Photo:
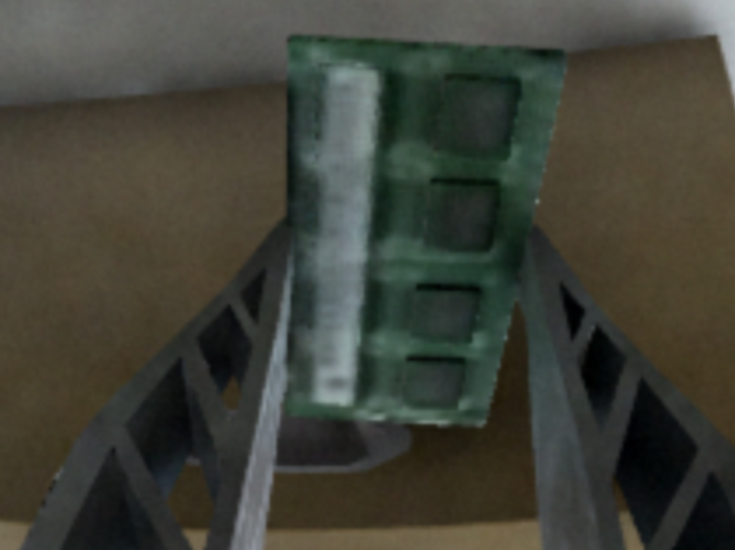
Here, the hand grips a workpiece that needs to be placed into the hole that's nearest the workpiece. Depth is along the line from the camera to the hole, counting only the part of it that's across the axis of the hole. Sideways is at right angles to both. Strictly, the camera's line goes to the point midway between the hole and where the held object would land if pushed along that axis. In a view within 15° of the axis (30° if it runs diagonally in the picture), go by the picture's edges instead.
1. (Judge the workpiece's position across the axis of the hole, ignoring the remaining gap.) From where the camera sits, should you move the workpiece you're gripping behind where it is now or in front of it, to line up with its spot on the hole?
Behind
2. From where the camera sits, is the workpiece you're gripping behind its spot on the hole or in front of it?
In front
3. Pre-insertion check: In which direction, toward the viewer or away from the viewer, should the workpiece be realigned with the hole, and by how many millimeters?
Away from the viewer, 11.7 mm
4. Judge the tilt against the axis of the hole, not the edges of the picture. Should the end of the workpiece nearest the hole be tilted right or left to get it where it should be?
right
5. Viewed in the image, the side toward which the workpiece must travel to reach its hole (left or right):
Left
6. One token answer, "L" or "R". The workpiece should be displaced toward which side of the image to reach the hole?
L
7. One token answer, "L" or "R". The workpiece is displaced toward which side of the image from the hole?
R
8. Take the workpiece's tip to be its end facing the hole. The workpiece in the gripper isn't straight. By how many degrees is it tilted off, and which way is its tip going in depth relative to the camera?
3°, tip toward the camera
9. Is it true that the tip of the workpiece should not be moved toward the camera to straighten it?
Yes
